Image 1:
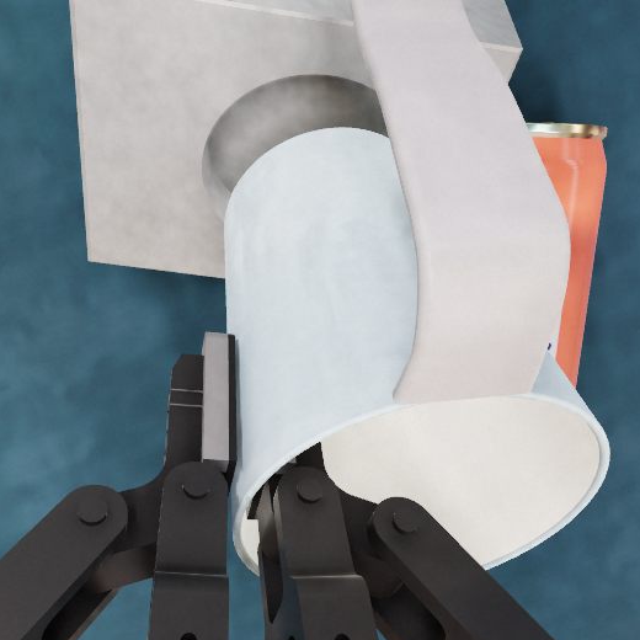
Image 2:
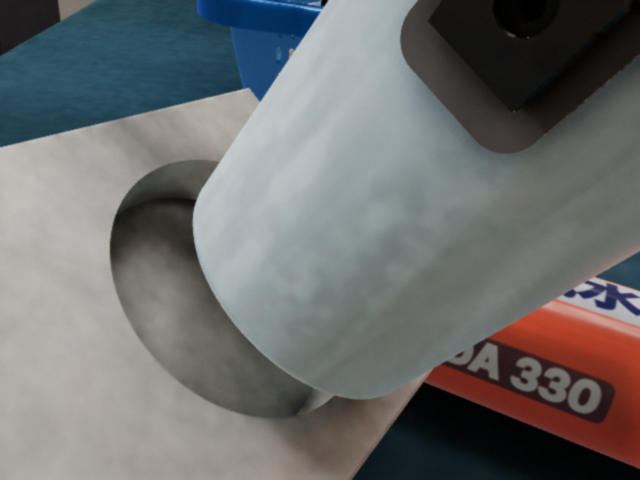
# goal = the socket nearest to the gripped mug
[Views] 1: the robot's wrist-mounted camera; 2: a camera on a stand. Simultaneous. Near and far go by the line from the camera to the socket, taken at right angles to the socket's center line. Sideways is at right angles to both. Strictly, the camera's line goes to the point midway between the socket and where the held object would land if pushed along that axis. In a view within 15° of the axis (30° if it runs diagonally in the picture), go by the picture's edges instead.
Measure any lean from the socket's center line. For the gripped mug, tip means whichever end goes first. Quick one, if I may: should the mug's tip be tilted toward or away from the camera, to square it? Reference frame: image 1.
Toward
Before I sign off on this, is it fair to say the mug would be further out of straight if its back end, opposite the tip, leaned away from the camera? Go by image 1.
No
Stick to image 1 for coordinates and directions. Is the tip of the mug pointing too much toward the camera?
No
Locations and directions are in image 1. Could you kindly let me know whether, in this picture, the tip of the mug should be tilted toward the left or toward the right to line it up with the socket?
The tip should be tilted toward the right.
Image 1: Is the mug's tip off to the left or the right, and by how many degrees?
The left, 10°
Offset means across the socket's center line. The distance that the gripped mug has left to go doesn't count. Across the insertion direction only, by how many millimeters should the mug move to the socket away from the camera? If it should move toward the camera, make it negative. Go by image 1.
-10 mm
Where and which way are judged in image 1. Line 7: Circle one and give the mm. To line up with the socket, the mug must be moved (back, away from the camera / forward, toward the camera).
Forward, toward the camera, 10 mm
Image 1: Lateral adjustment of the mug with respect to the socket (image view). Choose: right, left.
Left
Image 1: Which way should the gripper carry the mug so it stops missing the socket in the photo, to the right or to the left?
It should carry it to the left.
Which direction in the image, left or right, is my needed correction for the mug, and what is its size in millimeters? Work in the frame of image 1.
Left, 4 mm
